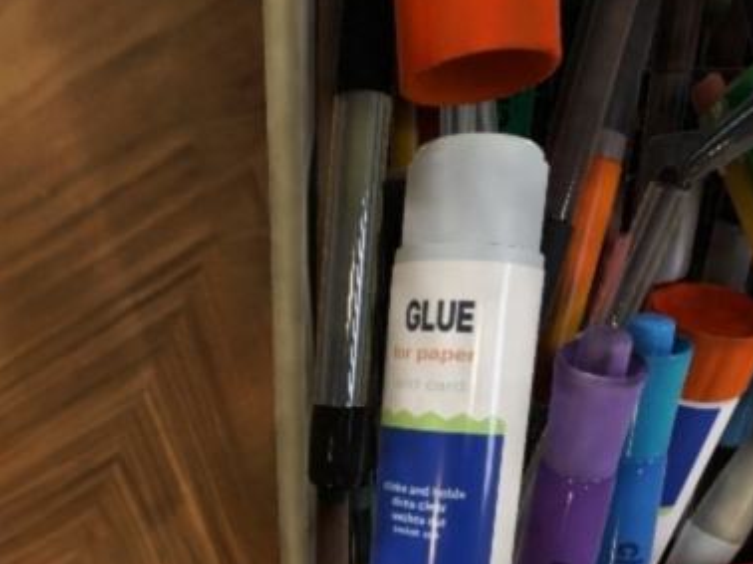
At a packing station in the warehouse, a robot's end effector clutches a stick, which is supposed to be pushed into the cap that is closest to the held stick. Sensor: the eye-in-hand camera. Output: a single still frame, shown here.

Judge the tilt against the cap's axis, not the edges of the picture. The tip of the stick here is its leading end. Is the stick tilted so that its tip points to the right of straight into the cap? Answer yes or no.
yes
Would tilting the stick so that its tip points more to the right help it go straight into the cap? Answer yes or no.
no
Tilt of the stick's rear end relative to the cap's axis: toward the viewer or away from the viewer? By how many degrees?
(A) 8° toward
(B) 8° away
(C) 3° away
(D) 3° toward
D
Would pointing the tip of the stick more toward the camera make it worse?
No
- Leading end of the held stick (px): [478, 150]
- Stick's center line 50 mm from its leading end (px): [456, 440]
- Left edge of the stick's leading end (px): [414, 151]
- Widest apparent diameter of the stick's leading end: 130 px
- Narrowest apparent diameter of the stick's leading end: 39 px
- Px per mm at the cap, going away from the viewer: 2.0
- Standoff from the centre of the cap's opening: 12.4 mm
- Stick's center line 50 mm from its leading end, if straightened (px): [497, 438]
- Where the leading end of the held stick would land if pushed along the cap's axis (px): [473, 73]
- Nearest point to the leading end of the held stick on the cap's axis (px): [484, 154]
